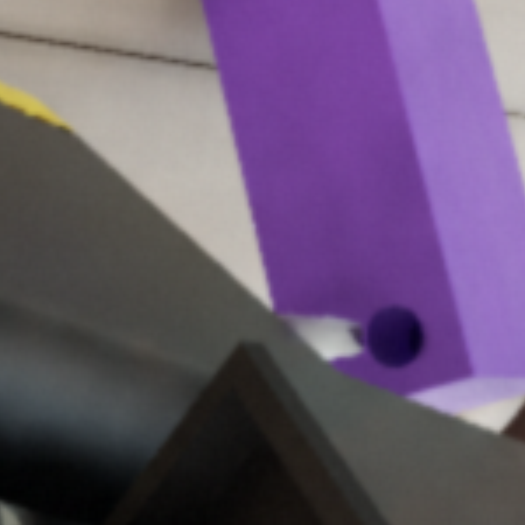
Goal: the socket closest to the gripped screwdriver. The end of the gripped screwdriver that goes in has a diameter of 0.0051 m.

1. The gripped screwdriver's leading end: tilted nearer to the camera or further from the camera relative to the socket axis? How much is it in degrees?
further, 1°

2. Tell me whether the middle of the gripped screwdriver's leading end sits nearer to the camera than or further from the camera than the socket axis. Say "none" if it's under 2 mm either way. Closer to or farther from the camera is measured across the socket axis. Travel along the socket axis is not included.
none

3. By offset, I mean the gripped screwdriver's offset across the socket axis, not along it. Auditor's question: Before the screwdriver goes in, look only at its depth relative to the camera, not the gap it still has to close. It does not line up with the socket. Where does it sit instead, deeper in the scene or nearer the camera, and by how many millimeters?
Deeper in the scene, 1.5 mm

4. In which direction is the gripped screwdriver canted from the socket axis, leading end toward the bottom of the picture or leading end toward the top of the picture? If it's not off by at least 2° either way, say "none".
none
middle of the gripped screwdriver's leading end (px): [358, 339]
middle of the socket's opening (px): [394, 336]
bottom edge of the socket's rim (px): [392, 368]
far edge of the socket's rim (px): [366, 334]
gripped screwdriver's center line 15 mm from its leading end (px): [303, 336]
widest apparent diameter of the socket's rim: 64 px
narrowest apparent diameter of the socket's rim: 56 px
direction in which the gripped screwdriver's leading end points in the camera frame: [0.55, 0.10, 0.83]
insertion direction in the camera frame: [0.57, 0.10, 0.82]
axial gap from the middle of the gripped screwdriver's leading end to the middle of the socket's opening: 7.1 mm
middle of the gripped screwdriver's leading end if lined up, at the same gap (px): [369, 334]
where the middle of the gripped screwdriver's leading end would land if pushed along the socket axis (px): [383, 340]
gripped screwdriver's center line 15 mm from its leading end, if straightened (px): [301, 335]
